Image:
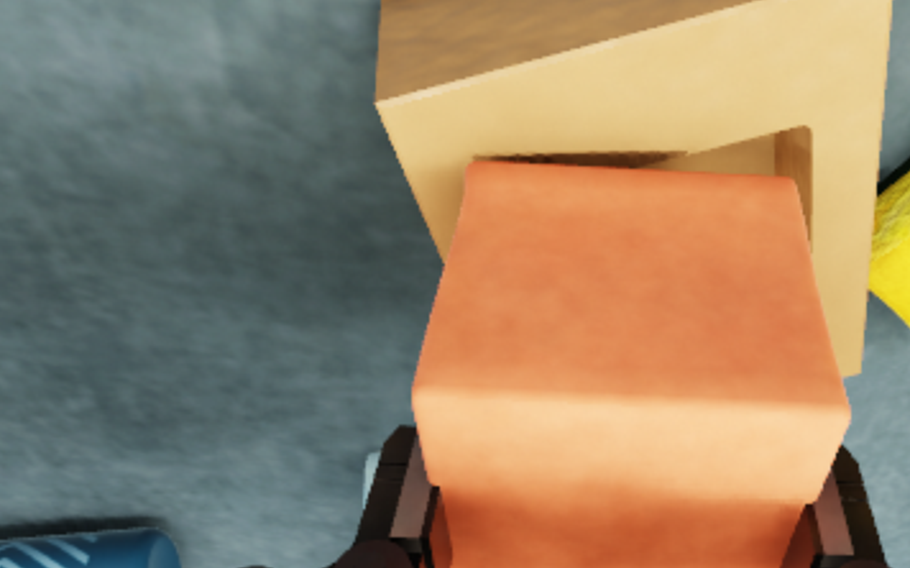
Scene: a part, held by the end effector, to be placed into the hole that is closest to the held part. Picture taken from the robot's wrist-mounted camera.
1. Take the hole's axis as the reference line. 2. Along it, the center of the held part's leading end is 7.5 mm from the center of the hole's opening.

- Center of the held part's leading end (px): [621, 295]
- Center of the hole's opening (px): [669, 290]
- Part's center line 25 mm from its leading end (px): [620, 366]
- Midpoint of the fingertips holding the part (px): [619, 441]
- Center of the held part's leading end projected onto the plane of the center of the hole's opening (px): [616, 276]

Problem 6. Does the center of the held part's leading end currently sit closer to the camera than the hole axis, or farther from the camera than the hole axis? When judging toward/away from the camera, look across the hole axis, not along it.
Closer

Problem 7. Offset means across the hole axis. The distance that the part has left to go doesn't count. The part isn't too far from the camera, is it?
No, it isn't.

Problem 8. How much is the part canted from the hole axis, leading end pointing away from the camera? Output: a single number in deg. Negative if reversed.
+3

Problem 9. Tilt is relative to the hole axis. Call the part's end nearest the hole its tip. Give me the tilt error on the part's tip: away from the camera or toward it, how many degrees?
Away from the camera, 3°

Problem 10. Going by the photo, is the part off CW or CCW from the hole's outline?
It's off 13° CW.

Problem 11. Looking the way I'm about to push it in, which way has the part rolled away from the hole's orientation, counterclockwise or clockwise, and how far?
Clockwise, 13°.
